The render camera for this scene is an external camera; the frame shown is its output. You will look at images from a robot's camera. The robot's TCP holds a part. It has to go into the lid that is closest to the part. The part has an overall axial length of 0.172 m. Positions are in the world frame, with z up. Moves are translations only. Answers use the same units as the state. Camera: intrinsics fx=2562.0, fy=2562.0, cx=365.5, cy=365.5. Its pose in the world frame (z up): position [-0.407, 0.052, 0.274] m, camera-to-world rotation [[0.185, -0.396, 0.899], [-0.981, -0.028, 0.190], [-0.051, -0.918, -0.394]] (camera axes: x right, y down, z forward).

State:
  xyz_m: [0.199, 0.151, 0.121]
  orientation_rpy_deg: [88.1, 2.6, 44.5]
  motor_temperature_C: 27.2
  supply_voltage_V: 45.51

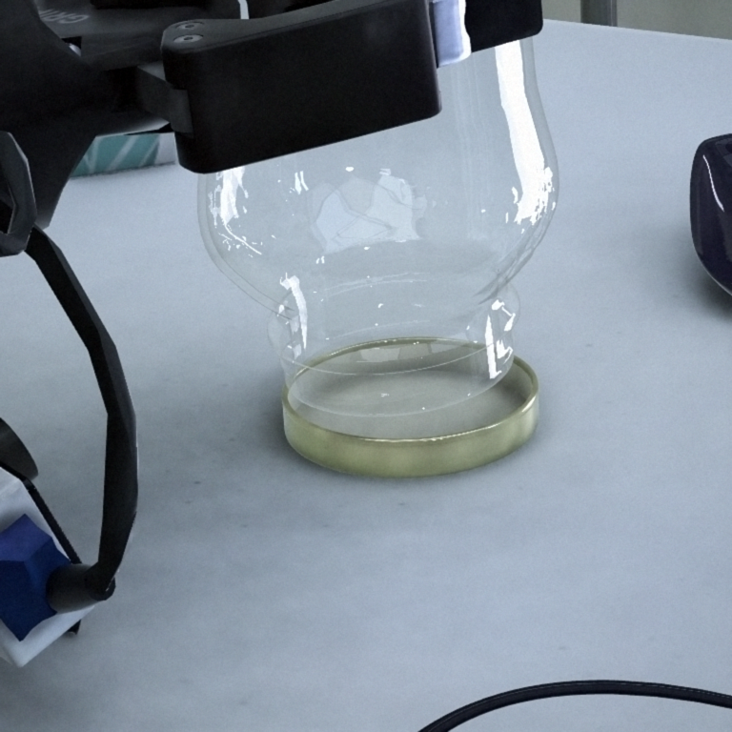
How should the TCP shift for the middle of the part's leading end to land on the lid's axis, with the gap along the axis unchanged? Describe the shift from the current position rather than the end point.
[0.002, -0.002, 0.000]
